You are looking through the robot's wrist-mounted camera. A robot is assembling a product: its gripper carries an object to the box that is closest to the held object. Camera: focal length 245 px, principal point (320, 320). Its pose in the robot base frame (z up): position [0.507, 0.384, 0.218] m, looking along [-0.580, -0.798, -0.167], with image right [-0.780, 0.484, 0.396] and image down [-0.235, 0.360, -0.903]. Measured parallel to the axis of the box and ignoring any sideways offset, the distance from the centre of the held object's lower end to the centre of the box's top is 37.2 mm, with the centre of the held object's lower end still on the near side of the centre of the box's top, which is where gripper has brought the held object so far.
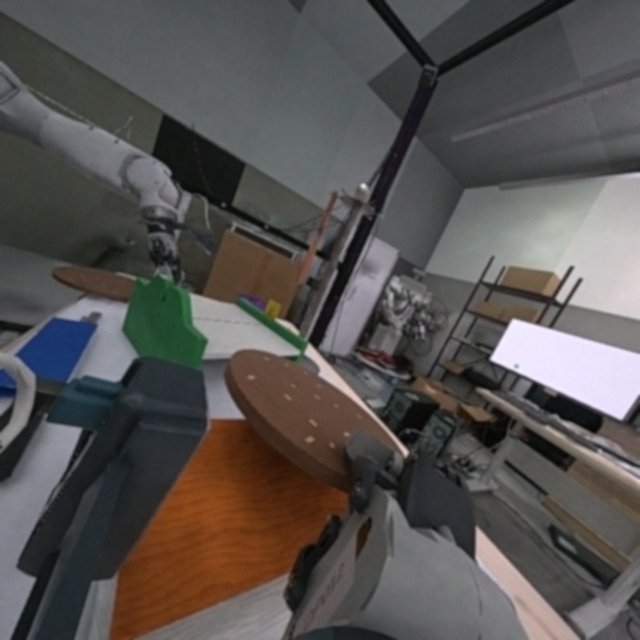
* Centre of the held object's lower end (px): (315, 411)
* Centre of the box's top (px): (295, 468)
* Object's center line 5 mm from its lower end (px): (318, 406)
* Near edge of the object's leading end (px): (292, 463)
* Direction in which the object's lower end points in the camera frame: [-0.53, 0.85, 0.02]
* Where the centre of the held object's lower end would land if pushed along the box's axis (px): (299, 446)
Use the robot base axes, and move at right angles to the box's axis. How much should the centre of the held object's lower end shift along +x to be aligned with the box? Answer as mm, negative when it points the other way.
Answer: 15
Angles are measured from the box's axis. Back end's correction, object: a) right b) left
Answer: b
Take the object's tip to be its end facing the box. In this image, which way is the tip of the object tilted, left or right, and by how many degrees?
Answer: Left, 7 degrees
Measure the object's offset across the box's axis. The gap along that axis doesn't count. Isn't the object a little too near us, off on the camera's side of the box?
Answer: No
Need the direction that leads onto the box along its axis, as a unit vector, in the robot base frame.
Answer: [0.00, 0.00, -1.00]
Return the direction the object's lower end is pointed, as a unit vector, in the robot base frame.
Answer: [0.20, 0.03, -0.98]
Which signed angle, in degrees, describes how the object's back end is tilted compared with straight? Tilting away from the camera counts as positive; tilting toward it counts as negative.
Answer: +9°
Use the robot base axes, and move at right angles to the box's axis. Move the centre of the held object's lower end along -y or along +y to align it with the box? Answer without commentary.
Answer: +y
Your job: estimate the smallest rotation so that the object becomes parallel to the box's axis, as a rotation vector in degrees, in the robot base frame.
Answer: [-2, 12, 0]
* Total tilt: 12°
